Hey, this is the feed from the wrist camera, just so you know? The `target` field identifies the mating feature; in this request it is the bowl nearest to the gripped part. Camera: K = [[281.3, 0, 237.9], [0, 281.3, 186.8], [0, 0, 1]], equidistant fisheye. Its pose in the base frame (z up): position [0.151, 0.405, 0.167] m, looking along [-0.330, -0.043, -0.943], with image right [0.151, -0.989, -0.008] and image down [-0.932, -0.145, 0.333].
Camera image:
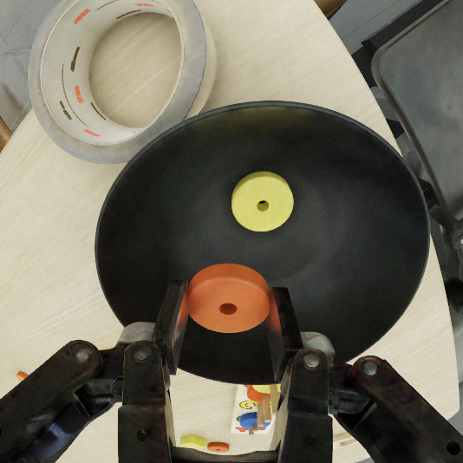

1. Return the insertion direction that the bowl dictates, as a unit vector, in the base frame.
[0.00, 0.00, -1.00]

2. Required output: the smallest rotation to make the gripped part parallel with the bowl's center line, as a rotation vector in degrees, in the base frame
[-2, 4, 0]

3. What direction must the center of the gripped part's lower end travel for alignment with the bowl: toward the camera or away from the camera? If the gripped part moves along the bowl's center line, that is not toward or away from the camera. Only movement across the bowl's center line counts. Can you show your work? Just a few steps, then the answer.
Leading end at [228, 292], bowl at [269, 293]
Gap along the axis ≈ 2.2 mm
Pushed straight in, it lands at [228, 289]
Its miss has a component of 5.9 px toward the camera
Scale that way ≈ 1.59 px/mm
Offset = 5.9 / 1.59 = 3.7 mm
Answer: Away

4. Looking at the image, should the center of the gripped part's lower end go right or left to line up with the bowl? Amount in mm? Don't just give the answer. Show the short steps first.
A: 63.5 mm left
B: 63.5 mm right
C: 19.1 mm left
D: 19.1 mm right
Leading end at [228, 292], bowl at [269, 293]
Gap along the axis ≈ 2.2 mm
Pushed straight in, it lands at [228, 289]
Its miss has a component of 41.0 px left
Scale that way ≈ 2.15 px/mm
Offset = 41.0 / 2.15 = 19.1 mm
Answer: D

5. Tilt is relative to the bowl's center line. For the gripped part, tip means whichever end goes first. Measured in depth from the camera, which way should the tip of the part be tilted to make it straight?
Away from the camera

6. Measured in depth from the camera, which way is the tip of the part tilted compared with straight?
Toward the camera

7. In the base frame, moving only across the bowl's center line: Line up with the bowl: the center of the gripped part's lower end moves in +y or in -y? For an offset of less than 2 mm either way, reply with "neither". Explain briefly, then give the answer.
Move right ≈ 19.0 mm, along [0.20, -0.98, 0.00]
Move away from the camera ≈ 3.7 mm, along [-0.98, -0.20, 0.00]
y: 19.0 × -0.98 + 3.7 × -0.2 = -19.4 mm
Answer: -y
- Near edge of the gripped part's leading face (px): [225, 261]
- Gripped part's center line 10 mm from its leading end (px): [228, 308]
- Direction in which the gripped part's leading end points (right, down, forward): [-0.01, -0.40, 0.92]
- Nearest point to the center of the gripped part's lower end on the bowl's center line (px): [270, 296]
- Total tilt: 4°
